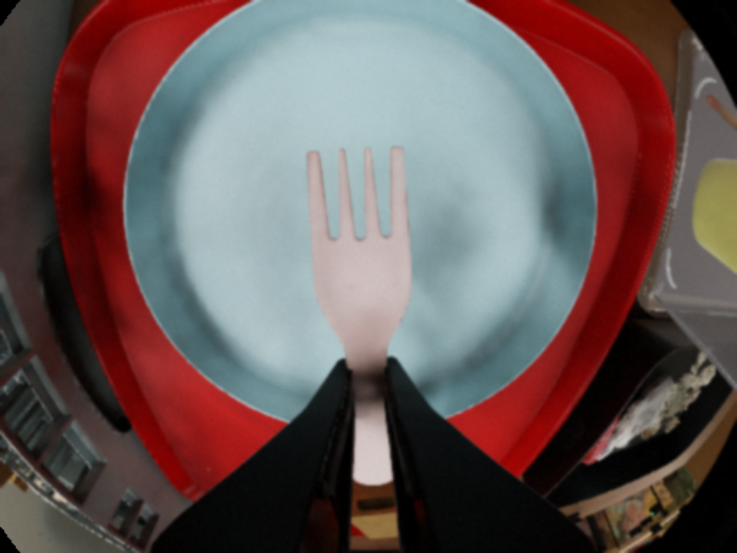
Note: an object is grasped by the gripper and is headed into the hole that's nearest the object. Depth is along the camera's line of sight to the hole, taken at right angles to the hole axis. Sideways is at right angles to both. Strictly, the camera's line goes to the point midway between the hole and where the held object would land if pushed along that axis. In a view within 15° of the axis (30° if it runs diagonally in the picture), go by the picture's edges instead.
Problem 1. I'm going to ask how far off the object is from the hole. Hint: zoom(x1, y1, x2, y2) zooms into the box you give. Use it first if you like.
zoom(290, 383, 460, 553)
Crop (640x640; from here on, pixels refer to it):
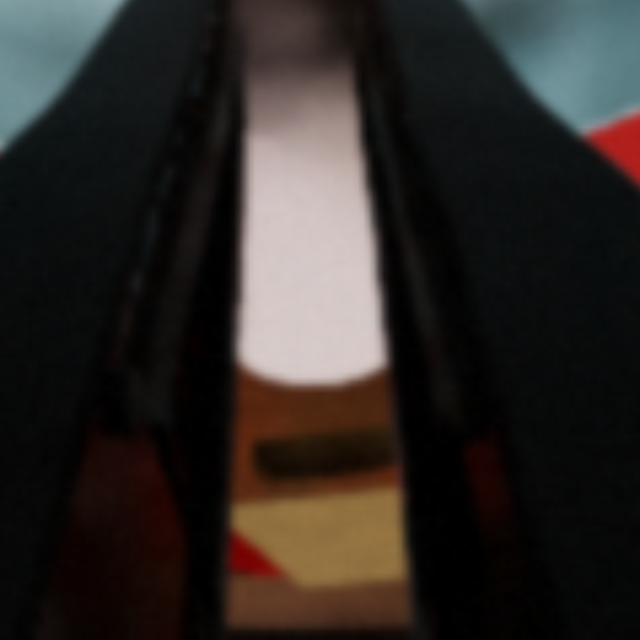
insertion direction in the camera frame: [0.29, 0.87, 0.41]
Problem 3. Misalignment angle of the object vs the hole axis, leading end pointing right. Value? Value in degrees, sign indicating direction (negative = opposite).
-11
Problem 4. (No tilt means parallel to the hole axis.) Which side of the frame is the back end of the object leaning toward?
Right
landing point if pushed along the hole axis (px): (359, 432)
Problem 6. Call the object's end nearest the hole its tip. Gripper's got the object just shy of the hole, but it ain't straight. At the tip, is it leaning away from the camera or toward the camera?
Away
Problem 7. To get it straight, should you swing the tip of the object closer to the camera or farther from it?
closer
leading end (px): (318, 375)
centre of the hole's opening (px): (327, 455)
